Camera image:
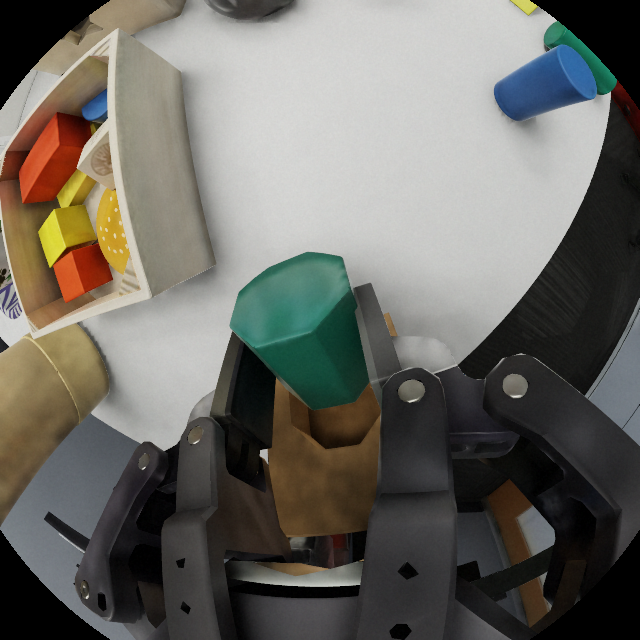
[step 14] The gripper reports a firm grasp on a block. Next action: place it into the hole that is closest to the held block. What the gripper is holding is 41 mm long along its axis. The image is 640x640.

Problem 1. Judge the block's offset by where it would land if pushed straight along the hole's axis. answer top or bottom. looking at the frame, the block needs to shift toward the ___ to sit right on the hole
bottom
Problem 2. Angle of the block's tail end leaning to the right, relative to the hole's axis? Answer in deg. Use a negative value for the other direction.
-3
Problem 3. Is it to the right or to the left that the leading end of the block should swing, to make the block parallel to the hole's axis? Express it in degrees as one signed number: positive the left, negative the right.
+3
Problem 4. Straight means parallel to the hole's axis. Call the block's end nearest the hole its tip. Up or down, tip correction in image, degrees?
Up 7°
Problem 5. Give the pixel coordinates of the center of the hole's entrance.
[331, 402]
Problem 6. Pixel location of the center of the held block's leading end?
[328, 365]
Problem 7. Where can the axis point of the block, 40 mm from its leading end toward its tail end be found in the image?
[283, 292]
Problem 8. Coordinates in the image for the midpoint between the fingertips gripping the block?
[309, 325]
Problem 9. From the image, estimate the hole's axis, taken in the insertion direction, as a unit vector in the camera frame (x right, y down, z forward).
[0.31, 0.58, 0.75]
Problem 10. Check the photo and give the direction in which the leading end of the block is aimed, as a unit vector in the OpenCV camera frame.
[0.35, 0.66, 0.66]
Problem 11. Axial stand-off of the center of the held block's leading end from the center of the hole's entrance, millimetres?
11.9 mm
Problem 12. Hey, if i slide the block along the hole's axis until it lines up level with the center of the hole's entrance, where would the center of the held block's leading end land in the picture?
[336, 377]
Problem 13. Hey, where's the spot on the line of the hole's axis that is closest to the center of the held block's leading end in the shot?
[322, 392]
